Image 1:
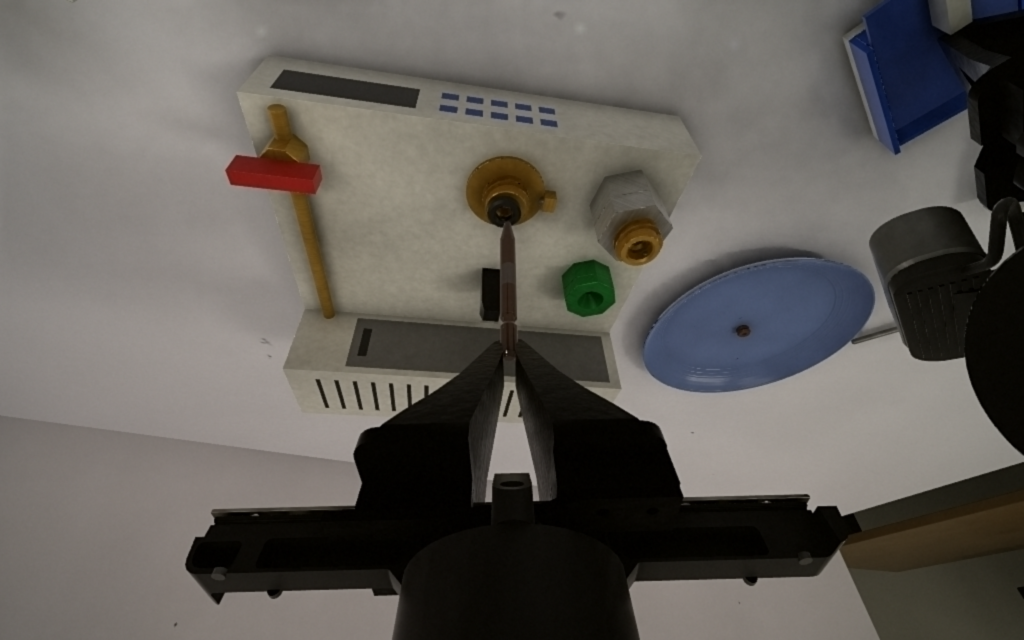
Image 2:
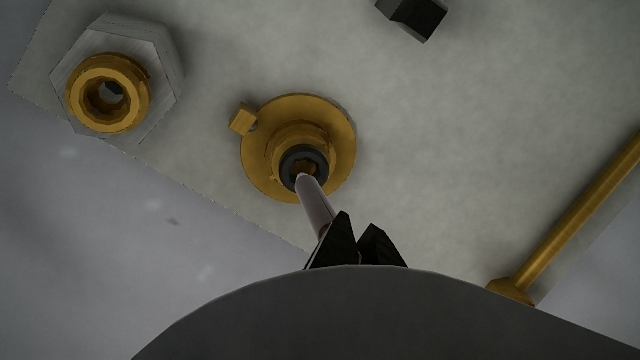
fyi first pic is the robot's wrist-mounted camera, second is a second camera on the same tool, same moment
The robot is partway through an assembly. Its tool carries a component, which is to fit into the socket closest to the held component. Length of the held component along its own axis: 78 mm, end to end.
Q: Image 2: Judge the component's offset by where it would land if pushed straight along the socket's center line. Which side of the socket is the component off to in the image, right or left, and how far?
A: Left, 1 mm

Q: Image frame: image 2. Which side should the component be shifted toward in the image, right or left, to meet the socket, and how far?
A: Right, 1 mm

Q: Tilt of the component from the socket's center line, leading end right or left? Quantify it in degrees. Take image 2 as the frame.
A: Left, 5.3°

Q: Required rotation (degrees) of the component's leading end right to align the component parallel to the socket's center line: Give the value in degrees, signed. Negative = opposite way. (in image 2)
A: 5.3

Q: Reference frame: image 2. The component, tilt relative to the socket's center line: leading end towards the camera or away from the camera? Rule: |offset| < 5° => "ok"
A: Away

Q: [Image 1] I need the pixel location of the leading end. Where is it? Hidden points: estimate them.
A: (507, 223)

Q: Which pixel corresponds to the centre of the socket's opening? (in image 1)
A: (504, 215)

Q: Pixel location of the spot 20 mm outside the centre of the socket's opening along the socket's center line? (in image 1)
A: (504, 240)

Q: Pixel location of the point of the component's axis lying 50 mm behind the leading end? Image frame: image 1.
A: (508, 304)

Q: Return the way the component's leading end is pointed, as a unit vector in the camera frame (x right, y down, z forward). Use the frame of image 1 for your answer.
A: [-0.01, -0.86, 0.52]

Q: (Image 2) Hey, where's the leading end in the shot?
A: (301, 177)

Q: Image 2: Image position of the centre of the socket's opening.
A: (304, 172)

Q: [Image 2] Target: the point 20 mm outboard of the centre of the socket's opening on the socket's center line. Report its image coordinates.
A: (308, 196)

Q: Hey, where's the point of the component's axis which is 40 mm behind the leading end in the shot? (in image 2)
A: (321, 214)

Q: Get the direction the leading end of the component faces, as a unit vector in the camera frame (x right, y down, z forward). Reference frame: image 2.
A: [-0.16, -0.27, 0.95]

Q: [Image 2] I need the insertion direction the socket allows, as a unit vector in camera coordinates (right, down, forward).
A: [-0.09, -0.40, 0.91]

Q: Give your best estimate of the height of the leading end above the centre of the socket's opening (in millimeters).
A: 6 mm

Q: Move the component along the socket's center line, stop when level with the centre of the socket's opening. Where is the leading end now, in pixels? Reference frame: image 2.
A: (300, 170)

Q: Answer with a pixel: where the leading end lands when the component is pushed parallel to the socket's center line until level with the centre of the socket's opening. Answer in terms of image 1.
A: (507, 216)

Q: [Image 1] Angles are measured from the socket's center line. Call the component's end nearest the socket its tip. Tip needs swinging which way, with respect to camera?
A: Away from the camera.

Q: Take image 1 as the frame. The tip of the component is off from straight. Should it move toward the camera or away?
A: away
